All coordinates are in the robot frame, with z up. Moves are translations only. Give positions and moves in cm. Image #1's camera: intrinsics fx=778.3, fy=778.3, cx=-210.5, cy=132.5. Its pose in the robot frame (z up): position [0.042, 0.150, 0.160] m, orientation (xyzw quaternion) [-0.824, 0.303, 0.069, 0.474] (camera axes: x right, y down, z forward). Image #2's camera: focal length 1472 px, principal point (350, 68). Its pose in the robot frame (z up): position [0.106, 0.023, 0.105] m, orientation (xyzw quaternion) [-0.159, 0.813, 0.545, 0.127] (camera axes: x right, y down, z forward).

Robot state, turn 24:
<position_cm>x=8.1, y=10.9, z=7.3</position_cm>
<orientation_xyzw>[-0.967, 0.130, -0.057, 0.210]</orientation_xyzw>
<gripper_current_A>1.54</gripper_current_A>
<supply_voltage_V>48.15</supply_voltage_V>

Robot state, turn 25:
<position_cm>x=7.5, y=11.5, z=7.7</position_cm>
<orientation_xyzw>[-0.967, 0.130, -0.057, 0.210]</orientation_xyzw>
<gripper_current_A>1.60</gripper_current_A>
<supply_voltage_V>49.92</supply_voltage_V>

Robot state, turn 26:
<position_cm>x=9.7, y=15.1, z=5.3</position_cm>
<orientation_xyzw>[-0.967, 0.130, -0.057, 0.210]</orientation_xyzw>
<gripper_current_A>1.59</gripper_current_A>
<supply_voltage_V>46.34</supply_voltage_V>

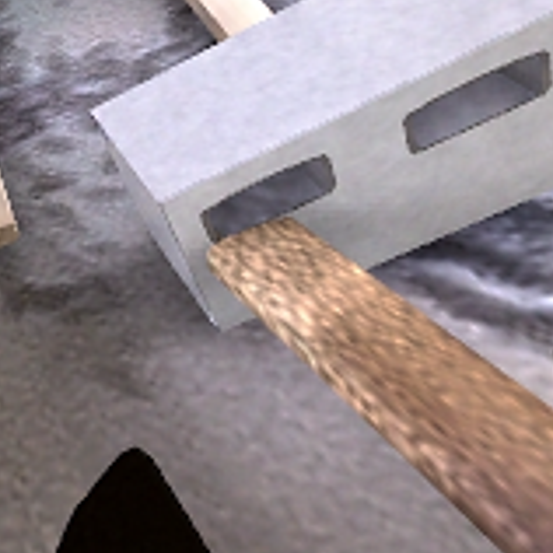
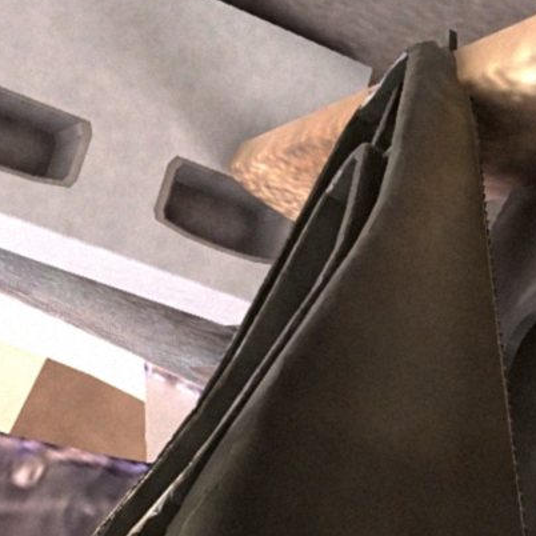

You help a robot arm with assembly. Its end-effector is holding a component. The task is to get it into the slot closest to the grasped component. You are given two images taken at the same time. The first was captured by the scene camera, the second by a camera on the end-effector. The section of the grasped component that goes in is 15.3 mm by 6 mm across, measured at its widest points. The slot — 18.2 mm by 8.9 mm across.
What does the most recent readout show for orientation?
[-0.967, 0.130, -0.057, 0.210]

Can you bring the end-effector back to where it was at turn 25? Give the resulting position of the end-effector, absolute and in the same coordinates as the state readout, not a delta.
x=7.5, y=11.5, z=7.7
